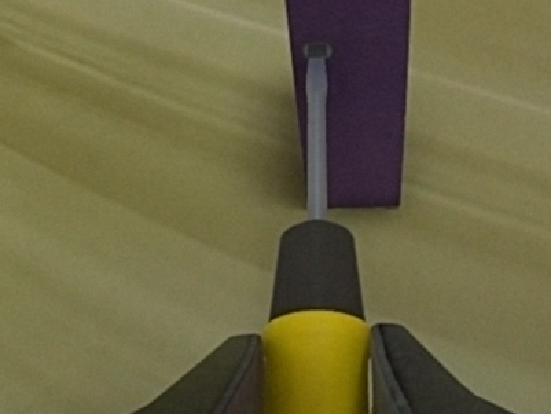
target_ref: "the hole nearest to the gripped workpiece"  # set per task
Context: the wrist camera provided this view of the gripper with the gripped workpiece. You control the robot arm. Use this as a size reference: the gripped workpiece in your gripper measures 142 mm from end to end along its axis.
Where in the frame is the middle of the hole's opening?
(316,50)
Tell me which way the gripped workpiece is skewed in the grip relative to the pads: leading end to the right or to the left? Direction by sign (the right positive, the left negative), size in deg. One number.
1
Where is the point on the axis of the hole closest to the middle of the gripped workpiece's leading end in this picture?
(316,70)
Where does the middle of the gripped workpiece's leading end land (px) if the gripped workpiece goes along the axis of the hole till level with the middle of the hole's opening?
(316,39)
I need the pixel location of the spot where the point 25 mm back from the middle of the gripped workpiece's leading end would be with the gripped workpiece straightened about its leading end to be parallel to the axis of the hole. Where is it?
(315,149)
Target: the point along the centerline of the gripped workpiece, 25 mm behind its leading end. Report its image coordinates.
(316,146)
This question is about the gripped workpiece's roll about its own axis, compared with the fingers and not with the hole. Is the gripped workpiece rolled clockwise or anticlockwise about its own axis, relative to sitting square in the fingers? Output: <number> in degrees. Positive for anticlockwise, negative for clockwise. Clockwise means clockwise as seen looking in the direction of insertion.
0
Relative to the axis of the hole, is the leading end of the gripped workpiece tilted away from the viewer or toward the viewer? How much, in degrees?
Away, 2°
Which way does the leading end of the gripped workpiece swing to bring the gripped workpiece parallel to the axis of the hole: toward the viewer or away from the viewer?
Toward
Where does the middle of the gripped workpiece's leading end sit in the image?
(316,58)
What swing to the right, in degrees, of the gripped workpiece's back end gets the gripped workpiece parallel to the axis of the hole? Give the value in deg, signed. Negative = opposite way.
-1
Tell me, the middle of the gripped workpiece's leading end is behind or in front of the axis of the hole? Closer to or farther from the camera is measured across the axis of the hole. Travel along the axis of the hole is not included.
In front
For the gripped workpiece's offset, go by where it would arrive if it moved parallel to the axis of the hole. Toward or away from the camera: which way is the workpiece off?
Toward the camera
